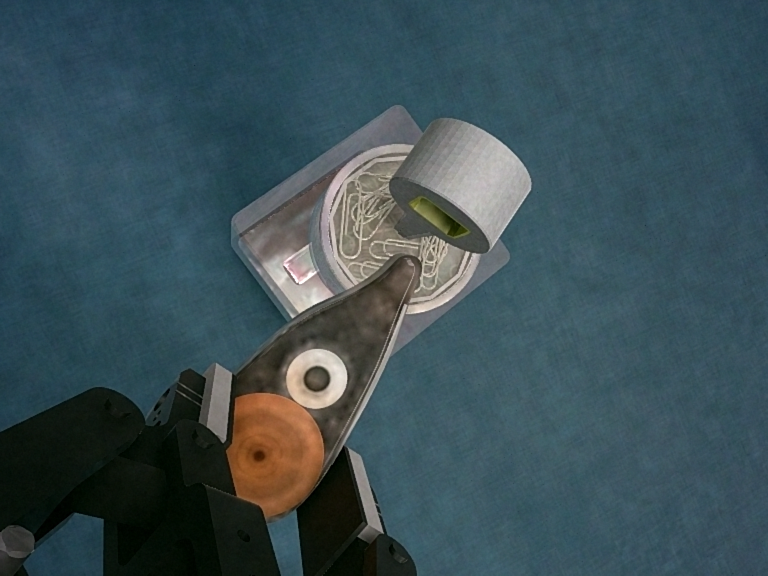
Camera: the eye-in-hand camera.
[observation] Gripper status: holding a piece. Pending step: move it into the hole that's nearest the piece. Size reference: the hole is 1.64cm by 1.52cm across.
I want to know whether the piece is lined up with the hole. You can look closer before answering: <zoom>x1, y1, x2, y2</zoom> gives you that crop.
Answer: <zoom>300, 120, 570, 390</zoom>
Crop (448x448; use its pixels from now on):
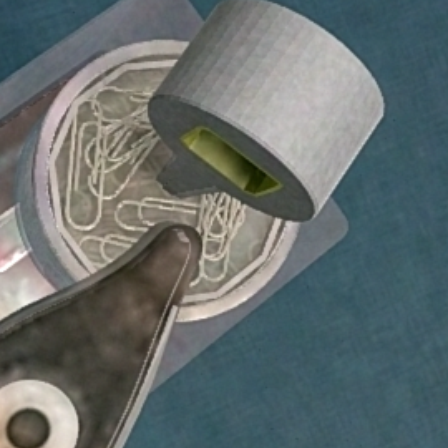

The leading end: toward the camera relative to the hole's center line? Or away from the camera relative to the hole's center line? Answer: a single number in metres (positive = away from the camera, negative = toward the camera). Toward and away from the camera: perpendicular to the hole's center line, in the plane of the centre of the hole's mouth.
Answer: -0.002

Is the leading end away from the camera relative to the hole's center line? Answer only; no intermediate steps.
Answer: no

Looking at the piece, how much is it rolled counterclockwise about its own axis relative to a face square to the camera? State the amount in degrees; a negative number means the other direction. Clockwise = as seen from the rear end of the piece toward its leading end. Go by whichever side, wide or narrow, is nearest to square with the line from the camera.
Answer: -13

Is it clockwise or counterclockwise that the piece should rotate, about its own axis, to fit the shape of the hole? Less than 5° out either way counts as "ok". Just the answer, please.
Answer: ok

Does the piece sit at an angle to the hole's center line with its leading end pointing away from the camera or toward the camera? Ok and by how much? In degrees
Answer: toward, 8°

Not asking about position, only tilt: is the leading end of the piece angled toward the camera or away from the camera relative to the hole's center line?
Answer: toward

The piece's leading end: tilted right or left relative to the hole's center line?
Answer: right
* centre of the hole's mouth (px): (229, 162)
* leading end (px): (189, 226)
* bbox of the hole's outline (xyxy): [181, 126, 280, 195]
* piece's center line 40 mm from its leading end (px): (44, 409)
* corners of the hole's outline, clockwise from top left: (181, 141), (205, 126), (280, 185), (250, 195)
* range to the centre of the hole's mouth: 18.8 cm
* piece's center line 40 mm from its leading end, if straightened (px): (55, 420)
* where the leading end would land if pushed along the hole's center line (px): (233, 161)
